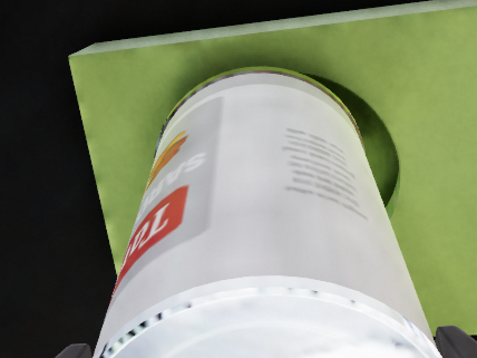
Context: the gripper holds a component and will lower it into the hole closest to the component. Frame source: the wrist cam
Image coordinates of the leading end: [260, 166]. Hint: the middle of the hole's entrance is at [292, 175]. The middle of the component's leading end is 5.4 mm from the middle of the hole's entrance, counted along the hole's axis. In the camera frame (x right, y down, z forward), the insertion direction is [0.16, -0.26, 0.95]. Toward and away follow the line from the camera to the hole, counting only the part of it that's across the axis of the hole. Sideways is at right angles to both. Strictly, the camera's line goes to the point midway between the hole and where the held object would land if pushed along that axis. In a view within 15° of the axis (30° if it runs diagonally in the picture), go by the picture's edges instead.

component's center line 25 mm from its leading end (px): [261, 216]
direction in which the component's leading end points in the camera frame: [-0.03, -0.34, 0.94]
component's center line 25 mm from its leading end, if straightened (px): [240, 207]
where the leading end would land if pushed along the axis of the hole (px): [263, 158]
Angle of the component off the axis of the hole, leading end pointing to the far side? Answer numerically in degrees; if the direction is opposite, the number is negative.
-1
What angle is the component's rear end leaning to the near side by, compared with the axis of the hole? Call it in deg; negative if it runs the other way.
-1
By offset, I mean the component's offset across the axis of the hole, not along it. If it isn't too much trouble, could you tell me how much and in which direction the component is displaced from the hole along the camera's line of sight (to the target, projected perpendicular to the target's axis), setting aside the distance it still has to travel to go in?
1.5 mm toward the camera
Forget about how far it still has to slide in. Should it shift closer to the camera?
No
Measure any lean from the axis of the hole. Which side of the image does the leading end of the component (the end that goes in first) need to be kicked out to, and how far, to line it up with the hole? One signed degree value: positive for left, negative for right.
-11°
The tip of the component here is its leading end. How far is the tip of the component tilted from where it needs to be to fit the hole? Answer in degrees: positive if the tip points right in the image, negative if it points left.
-11°
